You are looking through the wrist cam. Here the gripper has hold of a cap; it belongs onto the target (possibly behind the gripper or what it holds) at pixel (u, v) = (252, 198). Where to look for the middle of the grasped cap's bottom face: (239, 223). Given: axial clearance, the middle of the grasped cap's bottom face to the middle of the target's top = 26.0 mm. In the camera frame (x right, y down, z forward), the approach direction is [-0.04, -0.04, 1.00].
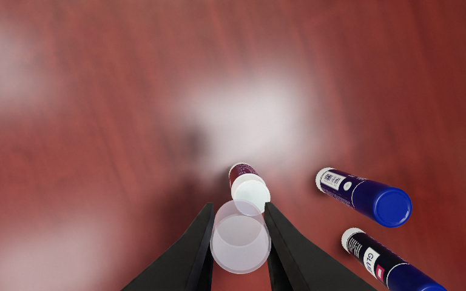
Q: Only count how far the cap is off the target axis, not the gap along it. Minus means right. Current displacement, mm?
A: 11.0 mm

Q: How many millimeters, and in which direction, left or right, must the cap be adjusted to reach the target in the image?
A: 11.0 mm, right

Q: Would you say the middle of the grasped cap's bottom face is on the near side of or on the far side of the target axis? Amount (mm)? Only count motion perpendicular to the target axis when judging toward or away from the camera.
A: Far side, 3.2 mm

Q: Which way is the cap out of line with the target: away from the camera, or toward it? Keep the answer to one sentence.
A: It is out of line away from the camera.

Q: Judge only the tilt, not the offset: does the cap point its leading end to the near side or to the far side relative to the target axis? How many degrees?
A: Far side, 1°
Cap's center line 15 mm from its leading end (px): (239, 235)
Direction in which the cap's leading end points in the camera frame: [0.00, -0.03, 1.00]
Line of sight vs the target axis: 16°
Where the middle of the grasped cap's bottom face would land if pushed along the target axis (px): (236, 208)
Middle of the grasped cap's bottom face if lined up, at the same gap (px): (258, 211)
